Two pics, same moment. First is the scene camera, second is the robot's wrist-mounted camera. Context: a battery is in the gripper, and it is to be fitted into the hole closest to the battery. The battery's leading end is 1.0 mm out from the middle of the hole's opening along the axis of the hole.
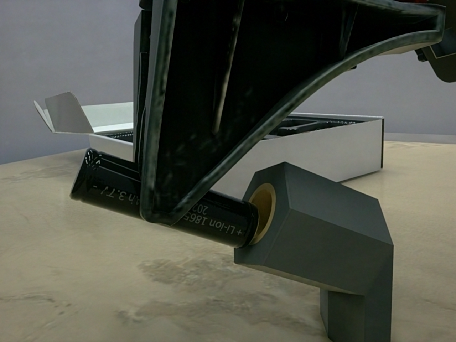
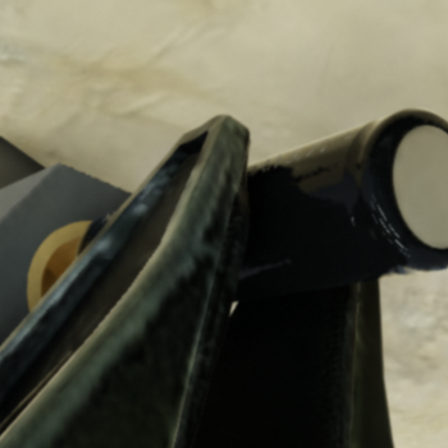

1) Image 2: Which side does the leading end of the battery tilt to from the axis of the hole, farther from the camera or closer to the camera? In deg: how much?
1° farther
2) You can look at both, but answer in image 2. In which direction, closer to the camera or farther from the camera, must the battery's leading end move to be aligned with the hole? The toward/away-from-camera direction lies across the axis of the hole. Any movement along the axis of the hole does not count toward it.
Closer
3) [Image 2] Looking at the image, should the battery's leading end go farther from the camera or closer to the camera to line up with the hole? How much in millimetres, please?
5 mm closer
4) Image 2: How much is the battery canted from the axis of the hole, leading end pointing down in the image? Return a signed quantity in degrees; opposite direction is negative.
0
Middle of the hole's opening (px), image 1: (257, 213)
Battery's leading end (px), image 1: (249, 227)
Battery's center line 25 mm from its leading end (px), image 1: (191, 207)
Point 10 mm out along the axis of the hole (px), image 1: (235, 205)
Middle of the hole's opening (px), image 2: (94, 293)
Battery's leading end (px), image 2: (117, 266)
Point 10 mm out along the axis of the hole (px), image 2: (125, 287)
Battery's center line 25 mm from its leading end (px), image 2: (205, 246)
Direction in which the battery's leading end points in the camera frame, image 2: [-0.57, 0.11, 0.82]
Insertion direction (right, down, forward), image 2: [-0.58, 0.11, 0.81]
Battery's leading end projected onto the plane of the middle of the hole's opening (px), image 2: (114, 267)
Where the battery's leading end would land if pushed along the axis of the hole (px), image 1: (251, 227)
